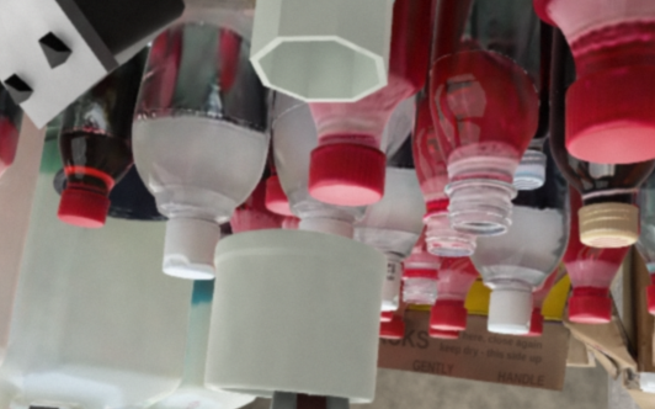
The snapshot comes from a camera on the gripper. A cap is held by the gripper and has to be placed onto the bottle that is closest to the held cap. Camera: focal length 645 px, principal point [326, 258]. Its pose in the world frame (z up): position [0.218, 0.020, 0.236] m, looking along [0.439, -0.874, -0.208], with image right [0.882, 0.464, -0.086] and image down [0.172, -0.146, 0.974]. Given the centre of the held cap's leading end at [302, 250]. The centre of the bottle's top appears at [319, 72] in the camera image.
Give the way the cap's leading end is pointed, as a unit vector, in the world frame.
[0.02, -0.05, -1.00]
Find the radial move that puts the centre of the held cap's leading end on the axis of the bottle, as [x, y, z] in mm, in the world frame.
[-2.6, 5.7, 0.0]
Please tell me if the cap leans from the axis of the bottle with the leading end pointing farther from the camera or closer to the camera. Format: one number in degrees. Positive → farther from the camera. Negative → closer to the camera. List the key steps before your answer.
If it were straight, the cap would be seen about 77° from end-on
It's seen about 75° from end-on
Its rear end leans 77 - 75 = 2° closer to the camera, so its leading end points farther from the camera
So: 2
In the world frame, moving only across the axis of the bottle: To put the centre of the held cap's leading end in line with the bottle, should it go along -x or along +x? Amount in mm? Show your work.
Move right ≈ -0.1 mm, along [0.91, 0.41, 0.00]
Move farther from the camera ≈ -6.3 mm, along [0.41, -0.91, 0.00]
x: -0.1 × 0.91 + -6.3 × 0.41 = -2.7 mm
So: 2.7 mm -x
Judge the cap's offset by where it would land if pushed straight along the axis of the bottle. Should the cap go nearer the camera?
Yes
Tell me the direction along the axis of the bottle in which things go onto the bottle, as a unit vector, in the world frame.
[0.00, 0.00, -1.00]
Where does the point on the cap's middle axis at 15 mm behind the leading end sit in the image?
[295, 332]
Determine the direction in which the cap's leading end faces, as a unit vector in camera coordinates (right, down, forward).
[0.08, -0.96, 0.26]
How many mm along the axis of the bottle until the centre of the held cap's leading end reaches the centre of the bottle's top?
32.3 mm
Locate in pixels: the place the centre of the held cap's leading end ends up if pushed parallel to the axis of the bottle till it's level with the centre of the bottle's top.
[318, 88]
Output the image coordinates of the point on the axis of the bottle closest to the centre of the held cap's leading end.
[303, 242]
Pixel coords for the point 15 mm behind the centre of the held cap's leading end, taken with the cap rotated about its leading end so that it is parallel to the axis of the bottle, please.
[294, 332]
